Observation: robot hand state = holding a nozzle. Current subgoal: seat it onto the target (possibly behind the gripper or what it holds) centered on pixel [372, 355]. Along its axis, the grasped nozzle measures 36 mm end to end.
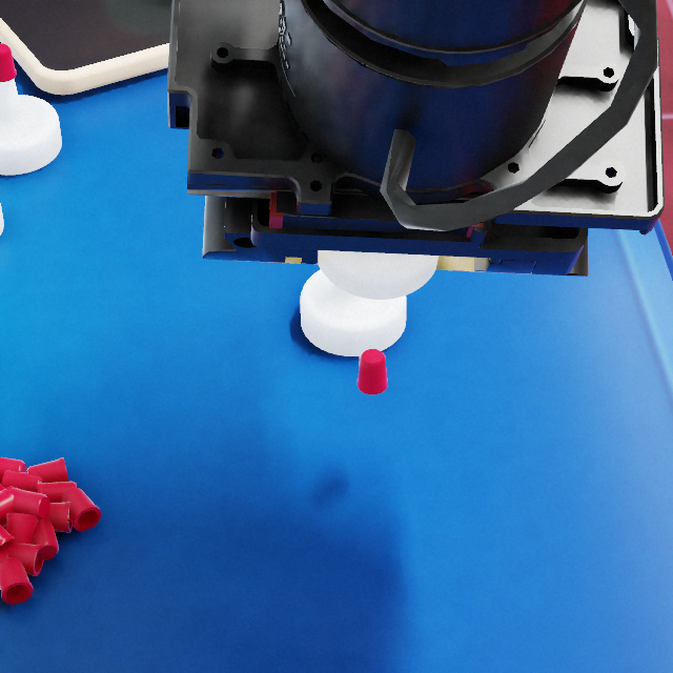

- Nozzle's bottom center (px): (376, 249)
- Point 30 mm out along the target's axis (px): (372, 270)
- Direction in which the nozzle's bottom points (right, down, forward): [-0.07, 0.57, 0.82]
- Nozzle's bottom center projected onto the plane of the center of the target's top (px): (376, 361)

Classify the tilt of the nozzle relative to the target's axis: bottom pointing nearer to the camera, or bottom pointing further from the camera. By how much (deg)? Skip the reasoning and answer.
13° further

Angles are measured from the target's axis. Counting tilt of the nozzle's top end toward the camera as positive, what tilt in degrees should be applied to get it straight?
-13°

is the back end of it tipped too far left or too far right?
right

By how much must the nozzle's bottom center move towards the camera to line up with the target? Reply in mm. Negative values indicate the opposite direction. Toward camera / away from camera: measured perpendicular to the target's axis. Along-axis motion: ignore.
-2

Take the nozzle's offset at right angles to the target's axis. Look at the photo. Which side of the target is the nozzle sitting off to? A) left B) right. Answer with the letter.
B

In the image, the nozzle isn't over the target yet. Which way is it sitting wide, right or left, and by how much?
Right, 1 mm
